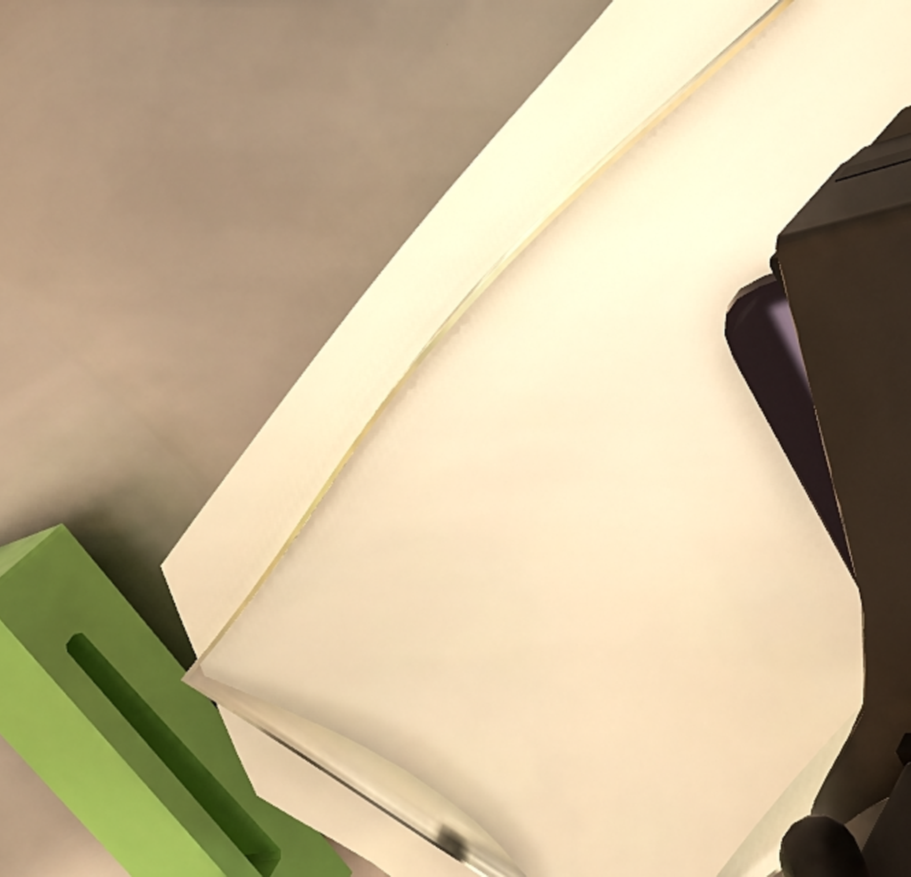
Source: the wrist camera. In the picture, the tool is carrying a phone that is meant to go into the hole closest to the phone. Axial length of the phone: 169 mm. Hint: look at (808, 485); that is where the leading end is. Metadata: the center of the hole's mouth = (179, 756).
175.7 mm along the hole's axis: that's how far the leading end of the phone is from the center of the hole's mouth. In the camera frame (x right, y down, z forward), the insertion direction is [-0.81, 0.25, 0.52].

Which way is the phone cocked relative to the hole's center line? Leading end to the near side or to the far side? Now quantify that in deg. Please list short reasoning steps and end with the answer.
If it were straight, the phone would be seen about 63° from end-on
It's seen about 66° from end-on
Its tail end leans 66 - 63 = 3° to the far side, so its leading end points to the near side
So: 3° to the near side
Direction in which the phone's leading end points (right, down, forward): [-0.84, 0.26, 0.47]
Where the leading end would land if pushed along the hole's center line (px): (165, 659)
